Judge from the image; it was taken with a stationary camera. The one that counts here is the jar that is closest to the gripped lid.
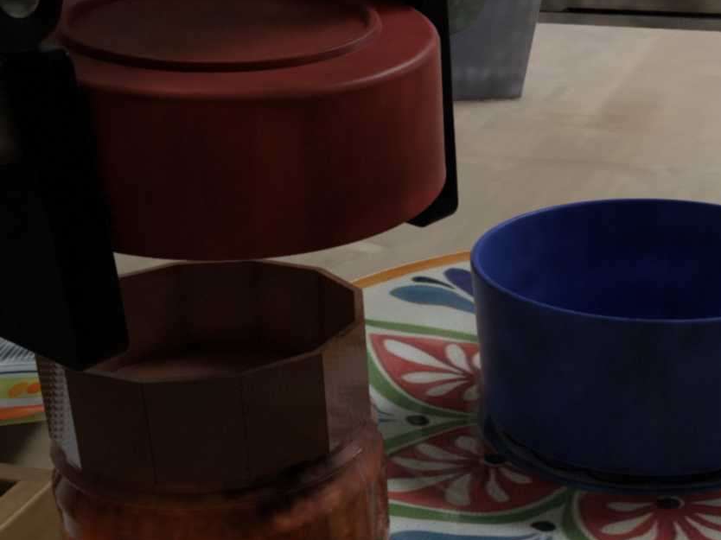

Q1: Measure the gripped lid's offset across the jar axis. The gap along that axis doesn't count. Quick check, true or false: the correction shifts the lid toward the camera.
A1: False
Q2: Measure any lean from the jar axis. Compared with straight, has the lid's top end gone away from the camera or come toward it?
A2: Toward
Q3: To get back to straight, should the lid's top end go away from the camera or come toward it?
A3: Away
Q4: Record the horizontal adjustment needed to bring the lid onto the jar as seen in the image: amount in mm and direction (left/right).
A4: 6.3 mm left
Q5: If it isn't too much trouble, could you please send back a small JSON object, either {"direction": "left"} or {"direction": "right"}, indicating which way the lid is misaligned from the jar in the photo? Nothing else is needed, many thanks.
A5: {"direction": "right"}
